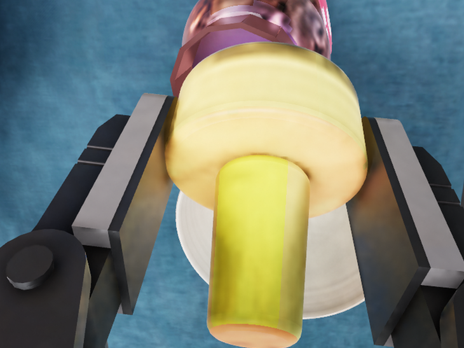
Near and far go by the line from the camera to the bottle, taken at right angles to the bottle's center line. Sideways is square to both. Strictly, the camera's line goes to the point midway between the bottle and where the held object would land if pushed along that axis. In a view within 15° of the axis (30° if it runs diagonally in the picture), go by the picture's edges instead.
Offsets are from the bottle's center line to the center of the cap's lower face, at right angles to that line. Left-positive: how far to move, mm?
9.3 mm
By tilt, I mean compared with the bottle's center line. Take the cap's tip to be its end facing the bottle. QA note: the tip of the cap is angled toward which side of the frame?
Left
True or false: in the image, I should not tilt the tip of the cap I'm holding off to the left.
True
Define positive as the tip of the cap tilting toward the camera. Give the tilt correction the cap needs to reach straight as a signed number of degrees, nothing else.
-23
